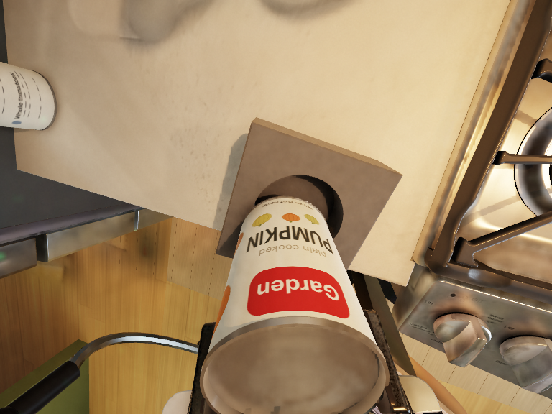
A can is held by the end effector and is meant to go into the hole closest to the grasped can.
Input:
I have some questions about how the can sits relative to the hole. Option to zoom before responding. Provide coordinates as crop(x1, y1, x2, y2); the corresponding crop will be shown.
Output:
crop(90, 84, 420, 414)
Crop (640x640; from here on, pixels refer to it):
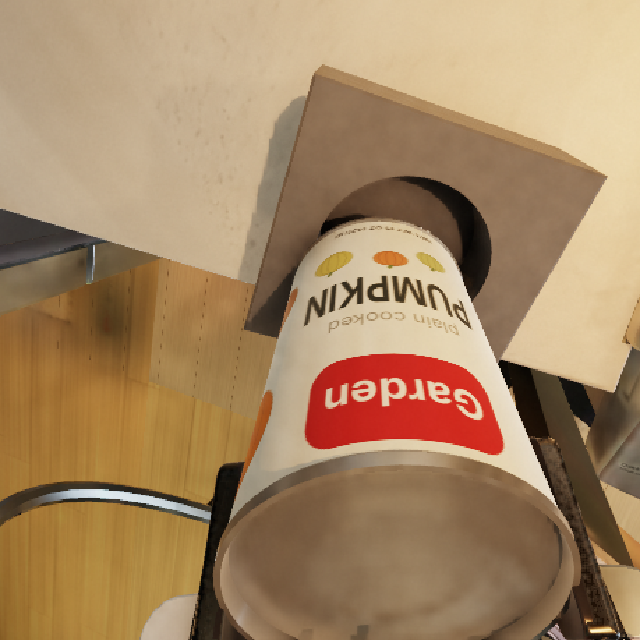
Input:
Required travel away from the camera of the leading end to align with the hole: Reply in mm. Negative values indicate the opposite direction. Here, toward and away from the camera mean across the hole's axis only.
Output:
-13.8
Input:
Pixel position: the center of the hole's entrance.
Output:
[402, 261]
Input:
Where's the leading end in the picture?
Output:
[376, 296]
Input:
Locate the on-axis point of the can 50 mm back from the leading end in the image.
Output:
[382, 376]
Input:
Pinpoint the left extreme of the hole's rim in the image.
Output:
[315, 272]
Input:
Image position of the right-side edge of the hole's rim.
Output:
[491, 250]
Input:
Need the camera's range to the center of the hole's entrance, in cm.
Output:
19.1 cm
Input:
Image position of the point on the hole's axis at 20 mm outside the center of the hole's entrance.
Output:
[407, 285]
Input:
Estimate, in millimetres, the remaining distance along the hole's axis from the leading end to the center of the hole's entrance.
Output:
2.9 mm
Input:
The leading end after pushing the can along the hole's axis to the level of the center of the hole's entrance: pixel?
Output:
[376, 292]
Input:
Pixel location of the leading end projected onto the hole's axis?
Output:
[403, 264]
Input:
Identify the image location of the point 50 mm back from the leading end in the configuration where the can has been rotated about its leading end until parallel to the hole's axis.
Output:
[382, 377]
